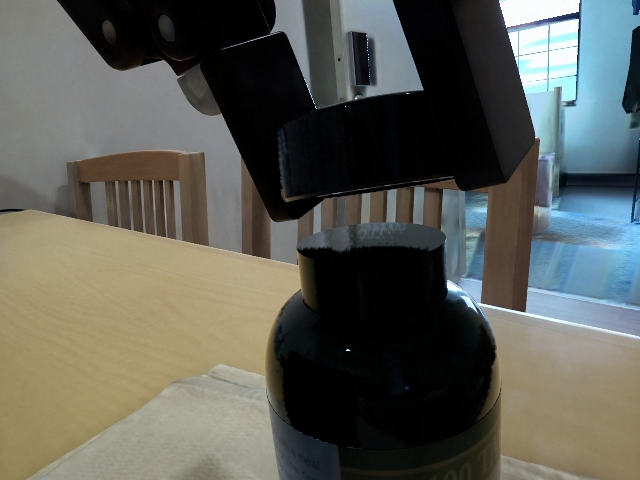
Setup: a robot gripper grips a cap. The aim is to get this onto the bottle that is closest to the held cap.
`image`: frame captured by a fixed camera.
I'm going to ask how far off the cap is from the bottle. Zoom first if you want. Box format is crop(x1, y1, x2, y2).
crop(190, 10, 520, 340)
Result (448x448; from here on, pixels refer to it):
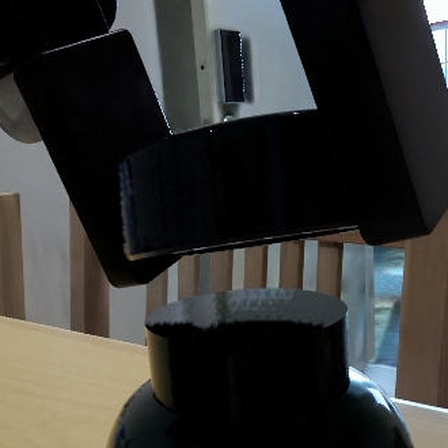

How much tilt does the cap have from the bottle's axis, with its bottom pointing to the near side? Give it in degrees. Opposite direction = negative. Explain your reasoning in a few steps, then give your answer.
If it were straight, the cap would be seen about 81° from end-on
It's seen about 91° from end-on
Its top leans 91 - 81 = 10° to the far side, so its bottom points to the near side
Answer: 10

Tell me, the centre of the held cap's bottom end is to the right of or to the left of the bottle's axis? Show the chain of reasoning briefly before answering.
Bottom at x=260, y=243, bottle at x=243, y=311
Gap along the axis ≈ 10.3 mm
Pushed straight on, it lands at x=265, y=311
Its miss has a component of 21.6 px right
Scale that way ≈ 6.67 px/mm
Offset = 21.6 / 6.67 = 3.2 mm
Answer: right

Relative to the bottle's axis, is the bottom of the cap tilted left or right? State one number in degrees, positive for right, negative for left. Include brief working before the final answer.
Bottom at x=260, y=243
10 mm back along its center line: x=251, y=174
If it were straight, that would be at x=256, y=173
The difference has a component of 4.4 px left
At about 7.04 px/mm, that's 4.4 / 7.04 = 0.6 mm
Its top leans asin(0.6 / 10) = 3° that way, so its bottom points right
Answer: 3
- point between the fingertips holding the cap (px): x=274, y=248
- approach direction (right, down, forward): [0.10, 0.96, 0.25]
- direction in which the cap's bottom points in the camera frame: [0.14, 0.99, 0.07]
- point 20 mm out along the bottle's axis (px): x=233, y=177
